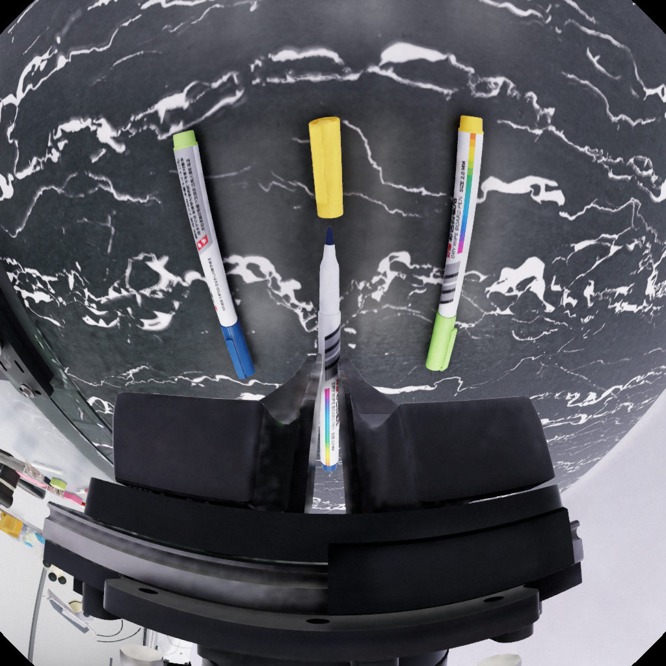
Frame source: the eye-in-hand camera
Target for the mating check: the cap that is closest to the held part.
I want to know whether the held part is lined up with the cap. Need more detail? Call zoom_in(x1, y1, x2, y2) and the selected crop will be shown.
zoom_in(260, 200, 370, 310)
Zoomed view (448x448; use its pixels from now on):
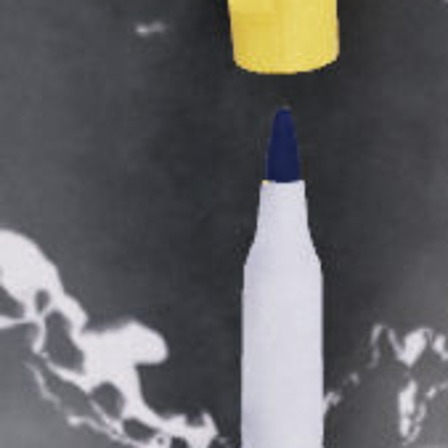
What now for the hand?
Tilt the held part's rear end 4° right and 16° away from the camera, pivoting on its leading end. Move the held part 9 mm away from the camera. Then guide it straight in.
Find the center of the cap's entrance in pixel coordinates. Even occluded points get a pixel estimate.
(286, 57)
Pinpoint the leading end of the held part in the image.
(283, 106)
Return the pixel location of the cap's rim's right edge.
(331, 54)
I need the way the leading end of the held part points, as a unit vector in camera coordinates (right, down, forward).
[0.01, -0.91, -0.41]
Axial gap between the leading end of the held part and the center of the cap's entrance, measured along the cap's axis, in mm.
2 mm
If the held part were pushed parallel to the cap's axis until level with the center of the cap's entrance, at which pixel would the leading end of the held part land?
(281, 85)
